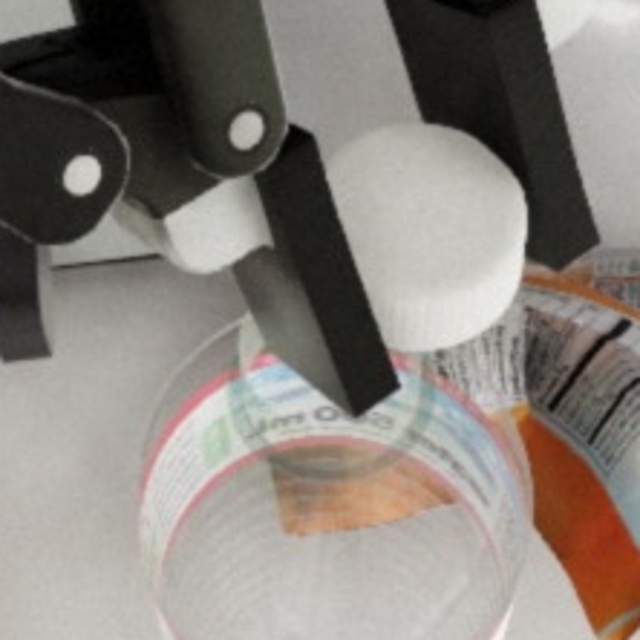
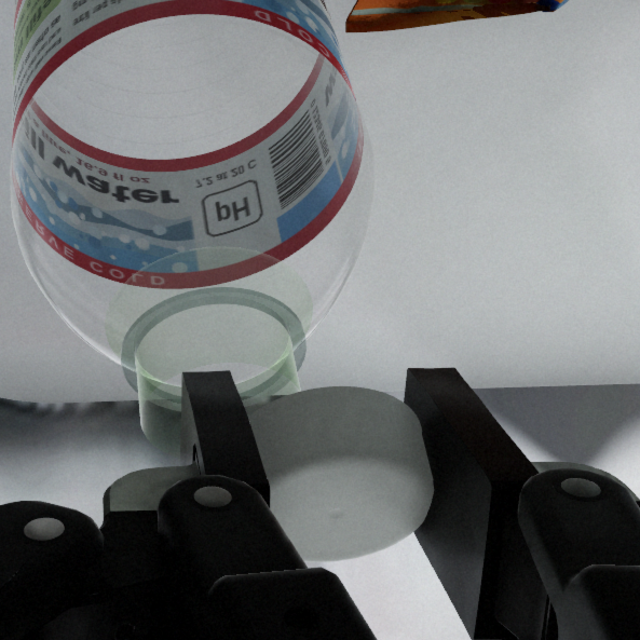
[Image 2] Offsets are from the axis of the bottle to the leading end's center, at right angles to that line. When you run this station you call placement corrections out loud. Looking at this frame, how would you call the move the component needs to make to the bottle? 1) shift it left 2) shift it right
1

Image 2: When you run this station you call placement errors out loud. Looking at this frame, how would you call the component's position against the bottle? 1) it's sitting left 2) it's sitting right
2

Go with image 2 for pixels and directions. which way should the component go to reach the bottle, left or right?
left
